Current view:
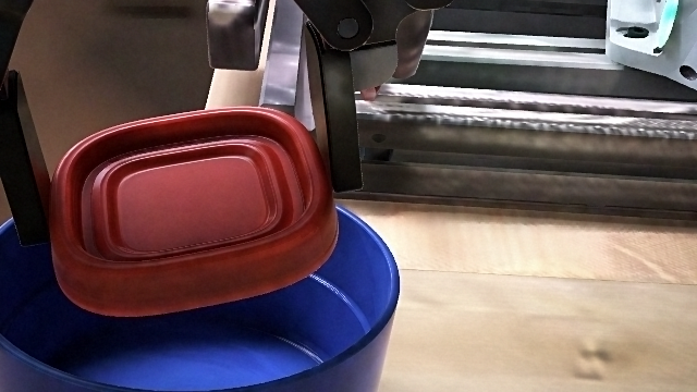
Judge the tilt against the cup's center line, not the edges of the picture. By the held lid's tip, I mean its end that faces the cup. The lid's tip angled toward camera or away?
away
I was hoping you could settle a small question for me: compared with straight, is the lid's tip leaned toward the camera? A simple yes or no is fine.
No
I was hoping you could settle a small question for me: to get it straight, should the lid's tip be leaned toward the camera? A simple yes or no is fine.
Yes
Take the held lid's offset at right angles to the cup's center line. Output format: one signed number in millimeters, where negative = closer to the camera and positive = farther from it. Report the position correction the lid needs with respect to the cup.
1
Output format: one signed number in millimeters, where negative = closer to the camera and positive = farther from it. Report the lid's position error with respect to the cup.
-1
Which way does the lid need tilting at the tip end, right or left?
Left
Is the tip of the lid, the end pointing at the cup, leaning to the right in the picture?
Yes
